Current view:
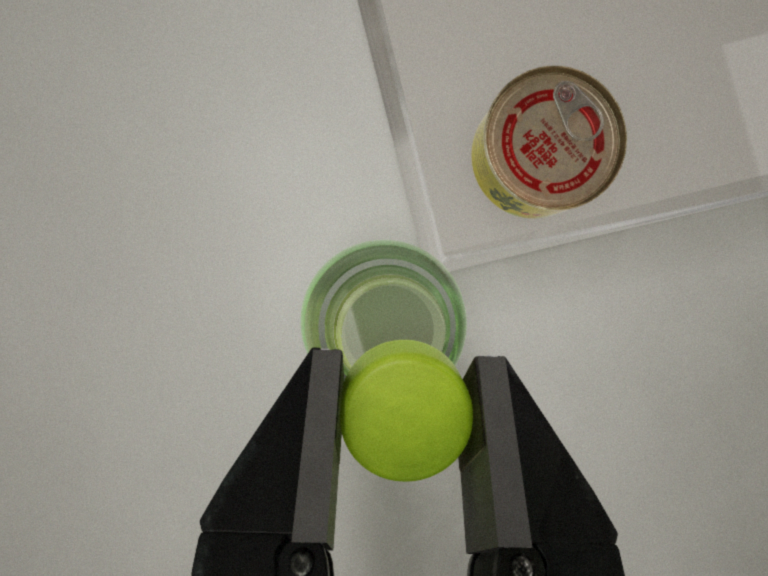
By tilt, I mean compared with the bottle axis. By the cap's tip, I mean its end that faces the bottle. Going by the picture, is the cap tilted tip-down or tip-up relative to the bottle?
tip-up
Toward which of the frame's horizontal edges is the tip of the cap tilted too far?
Toward the top edge
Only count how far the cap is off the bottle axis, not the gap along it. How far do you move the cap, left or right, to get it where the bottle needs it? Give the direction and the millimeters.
2.2 mm left
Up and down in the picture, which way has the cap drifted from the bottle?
Down
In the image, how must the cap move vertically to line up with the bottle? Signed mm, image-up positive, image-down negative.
+15.3 mm
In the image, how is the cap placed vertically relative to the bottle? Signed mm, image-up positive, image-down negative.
-15.3 mm
